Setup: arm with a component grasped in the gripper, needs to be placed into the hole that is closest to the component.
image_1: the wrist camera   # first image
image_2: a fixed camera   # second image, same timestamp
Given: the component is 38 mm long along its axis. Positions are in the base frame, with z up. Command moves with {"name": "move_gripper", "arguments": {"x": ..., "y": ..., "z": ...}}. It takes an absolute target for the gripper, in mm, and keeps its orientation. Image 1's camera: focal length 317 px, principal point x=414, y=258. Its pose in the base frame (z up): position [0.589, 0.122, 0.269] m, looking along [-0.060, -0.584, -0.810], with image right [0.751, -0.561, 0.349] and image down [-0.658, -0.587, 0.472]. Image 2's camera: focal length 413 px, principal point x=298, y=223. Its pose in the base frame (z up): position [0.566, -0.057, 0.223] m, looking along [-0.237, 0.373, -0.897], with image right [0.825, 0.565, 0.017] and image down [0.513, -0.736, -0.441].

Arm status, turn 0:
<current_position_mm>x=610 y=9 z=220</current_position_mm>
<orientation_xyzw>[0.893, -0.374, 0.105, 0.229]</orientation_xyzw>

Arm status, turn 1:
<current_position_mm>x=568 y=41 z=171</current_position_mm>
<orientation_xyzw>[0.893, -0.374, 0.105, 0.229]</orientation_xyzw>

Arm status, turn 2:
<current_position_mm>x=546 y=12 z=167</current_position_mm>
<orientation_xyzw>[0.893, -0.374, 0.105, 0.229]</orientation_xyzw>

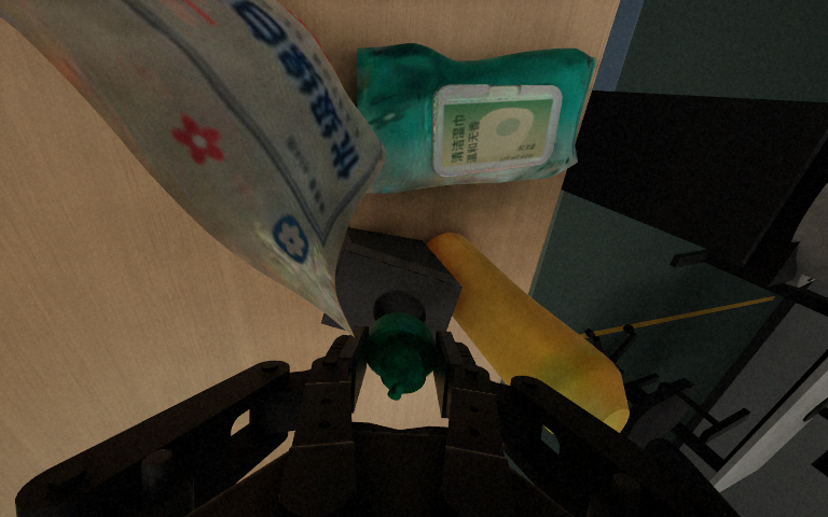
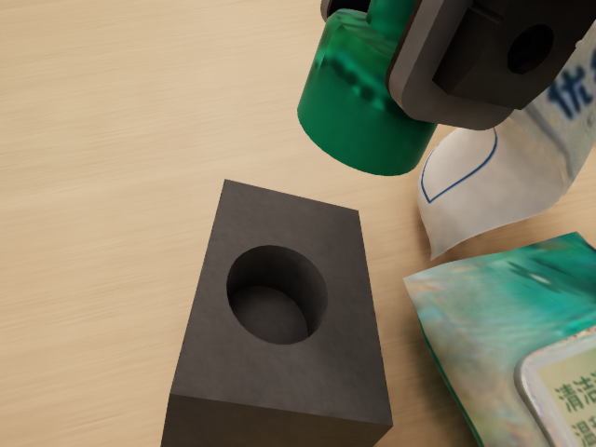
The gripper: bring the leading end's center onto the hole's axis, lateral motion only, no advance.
{"name": "move_gripper", "arguments": {"x": 543, "y": 10, "z": 168}}
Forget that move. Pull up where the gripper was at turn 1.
x=568 y=41 z=171
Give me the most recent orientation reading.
[0.893, -0.374, 0.105, 0.229]
